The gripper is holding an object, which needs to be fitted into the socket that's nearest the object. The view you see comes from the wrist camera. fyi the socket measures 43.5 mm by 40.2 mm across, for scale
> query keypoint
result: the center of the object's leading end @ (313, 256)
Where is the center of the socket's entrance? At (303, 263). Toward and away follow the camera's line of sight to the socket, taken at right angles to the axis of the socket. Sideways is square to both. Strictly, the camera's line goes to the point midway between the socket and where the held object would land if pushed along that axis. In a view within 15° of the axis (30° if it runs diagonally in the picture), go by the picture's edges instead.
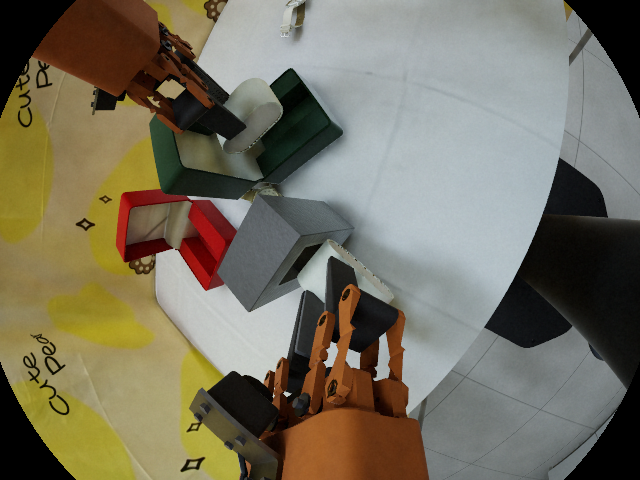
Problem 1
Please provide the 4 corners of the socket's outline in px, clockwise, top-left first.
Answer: (305, 247), (327, 241), (302, 275), (277, 286)

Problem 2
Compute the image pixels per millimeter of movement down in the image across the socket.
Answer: 1.2

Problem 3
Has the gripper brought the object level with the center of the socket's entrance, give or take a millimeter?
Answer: yes

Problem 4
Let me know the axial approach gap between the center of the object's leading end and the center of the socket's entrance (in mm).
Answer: 0 mm

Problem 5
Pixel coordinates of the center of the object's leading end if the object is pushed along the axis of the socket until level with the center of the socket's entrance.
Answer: (313, 256)

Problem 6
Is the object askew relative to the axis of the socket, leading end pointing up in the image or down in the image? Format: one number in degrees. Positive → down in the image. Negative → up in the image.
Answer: 1

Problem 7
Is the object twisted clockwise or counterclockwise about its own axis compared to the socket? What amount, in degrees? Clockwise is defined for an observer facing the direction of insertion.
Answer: clockwise, 9°

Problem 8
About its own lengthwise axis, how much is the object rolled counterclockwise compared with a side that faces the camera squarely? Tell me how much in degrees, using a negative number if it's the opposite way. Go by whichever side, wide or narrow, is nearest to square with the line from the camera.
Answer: 16

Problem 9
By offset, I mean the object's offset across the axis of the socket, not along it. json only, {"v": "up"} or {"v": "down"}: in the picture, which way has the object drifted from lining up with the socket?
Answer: {"v": "up"}

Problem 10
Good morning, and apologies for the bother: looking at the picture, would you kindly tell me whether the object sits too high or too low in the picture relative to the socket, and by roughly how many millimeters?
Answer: Too high, by 10 mm

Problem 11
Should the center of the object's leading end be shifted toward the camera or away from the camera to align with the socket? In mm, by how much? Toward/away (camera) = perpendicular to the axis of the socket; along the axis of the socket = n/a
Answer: Hard to tell from this view: somewhere between 13 mm toward and 1 mm away. A closer look or another angle would help.
